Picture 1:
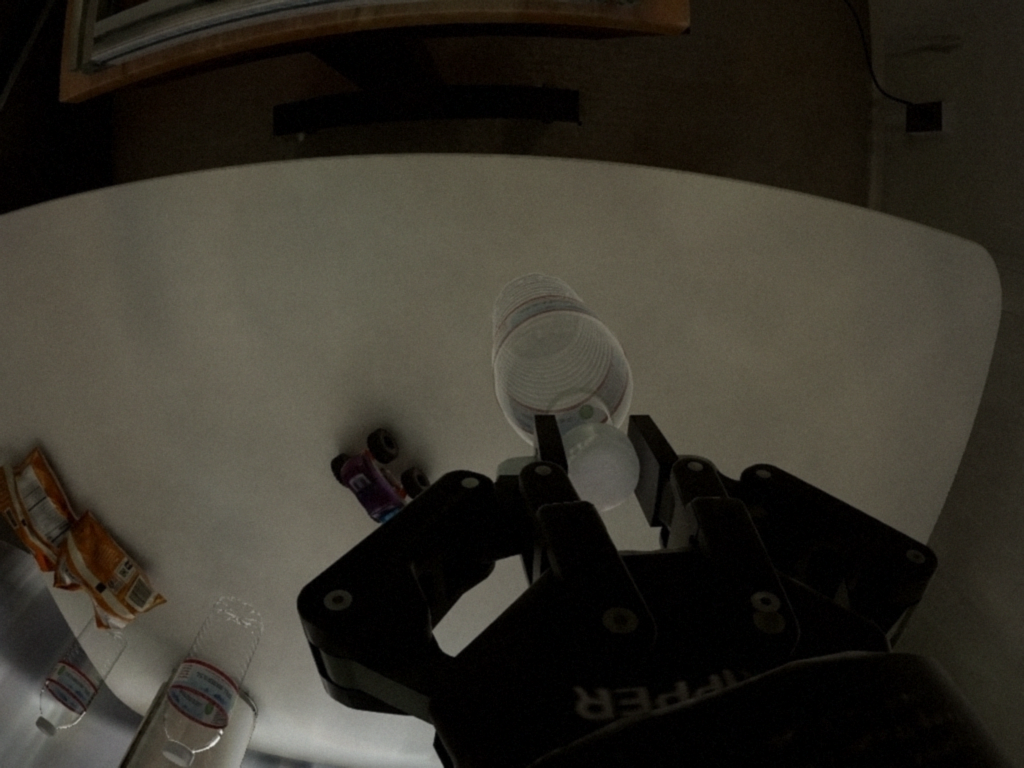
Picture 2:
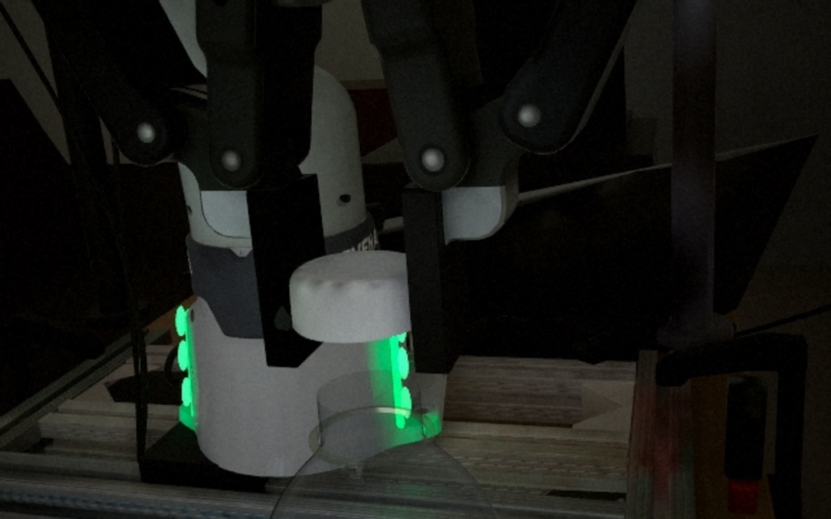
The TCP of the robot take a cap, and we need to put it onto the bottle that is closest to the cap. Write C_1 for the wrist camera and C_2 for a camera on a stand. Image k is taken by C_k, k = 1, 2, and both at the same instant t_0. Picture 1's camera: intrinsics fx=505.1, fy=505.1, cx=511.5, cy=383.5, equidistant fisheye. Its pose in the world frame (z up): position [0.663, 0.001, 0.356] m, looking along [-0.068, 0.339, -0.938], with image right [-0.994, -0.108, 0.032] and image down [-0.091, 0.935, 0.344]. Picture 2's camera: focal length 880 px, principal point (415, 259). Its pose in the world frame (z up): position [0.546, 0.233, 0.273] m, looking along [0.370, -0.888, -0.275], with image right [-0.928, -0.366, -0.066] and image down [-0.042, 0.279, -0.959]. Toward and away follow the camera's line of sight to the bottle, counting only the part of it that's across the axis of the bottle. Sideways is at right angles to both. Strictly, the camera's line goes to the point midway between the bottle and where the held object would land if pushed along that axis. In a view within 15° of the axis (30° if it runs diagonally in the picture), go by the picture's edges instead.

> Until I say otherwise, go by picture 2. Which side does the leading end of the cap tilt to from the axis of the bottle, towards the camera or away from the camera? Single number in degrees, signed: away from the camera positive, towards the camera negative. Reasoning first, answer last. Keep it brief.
If it were straight, the cap would be seen about 70° from end-on
It's seen about 71° from end-on
Its tail end leans 71 - 70 = 1° away from the camera, so its leading end points towards the camera
Answer: -1

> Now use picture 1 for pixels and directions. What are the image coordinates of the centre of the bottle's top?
(583, 433)

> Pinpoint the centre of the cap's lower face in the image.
(592, 461)

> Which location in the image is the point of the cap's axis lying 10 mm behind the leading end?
(597, 476)

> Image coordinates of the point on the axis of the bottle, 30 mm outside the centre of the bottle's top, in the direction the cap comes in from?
(598, 476)

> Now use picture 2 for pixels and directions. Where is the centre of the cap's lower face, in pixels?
(360, 319)

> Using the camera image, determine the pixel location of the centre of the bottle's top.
(368, 390)

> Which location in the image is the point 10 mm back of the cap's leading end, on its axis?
(356, 273)

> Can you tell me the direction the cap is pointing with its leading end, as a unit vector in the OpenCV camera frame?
[0.07, 0.96, 0.26]

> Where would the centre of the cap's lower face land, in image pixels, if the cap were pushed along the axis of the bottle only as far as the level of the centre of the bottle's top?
(367, 394)

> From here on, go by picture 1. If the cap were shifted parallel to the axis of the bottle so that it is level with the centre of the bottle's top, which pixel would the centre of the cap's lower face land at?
(584, 438)
